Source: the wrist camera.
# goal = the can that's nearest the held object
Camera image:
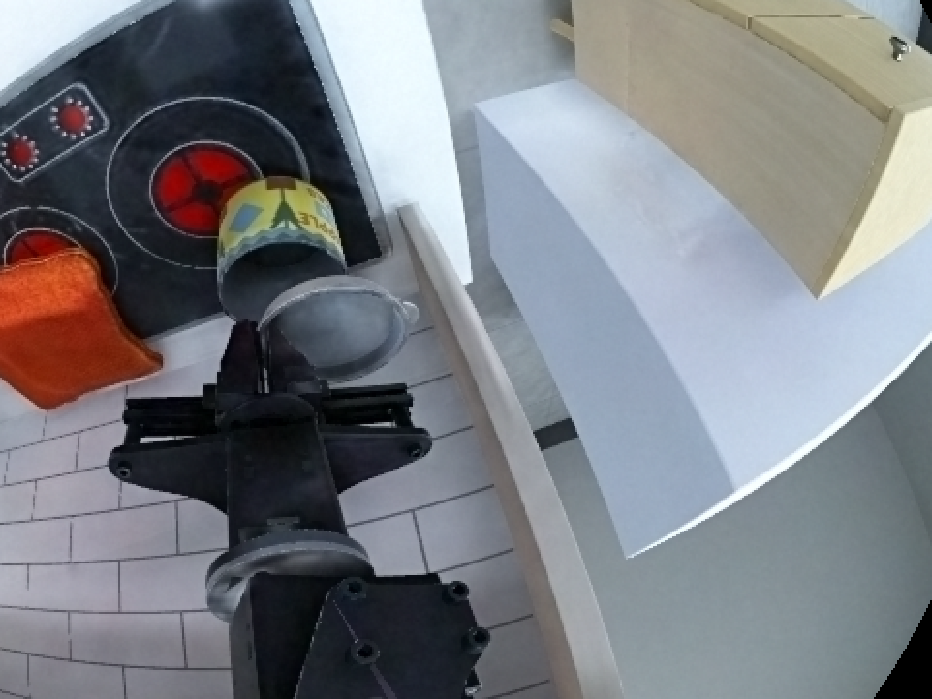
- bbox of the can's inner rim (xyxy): [221, 242, 344, 331]
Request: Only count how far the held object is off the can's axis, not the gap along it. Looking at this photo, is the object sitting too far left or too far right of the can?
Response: It's sitting too far right.
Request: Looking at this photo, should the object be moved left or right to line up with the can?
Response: It should be moved left.
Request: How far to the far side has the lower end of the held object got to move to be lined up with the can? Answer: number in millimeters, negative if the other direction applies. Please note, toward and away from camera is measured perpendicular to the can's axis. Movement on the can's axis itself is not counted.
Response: 5.3
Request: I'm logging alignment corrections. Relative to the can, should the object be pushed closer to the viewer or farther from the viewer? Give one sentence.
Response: It should be pushed farther from the viewer.
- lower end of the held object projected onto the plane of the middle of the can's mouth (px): [320, 277]
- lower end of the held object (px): [329, 324]
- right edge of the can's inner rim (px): [346, 281]
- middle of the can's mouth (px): [283, 291]
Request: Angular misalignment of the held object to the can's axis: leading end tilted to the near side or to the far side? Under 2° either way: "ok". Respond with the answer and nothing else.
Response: ok
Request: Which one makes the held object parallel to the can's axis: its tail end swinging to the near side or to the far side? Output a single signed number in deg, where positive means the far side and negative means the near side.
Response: -1
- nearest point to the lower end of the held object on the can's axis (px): [289, 338]
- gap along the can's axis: 28.8 mm
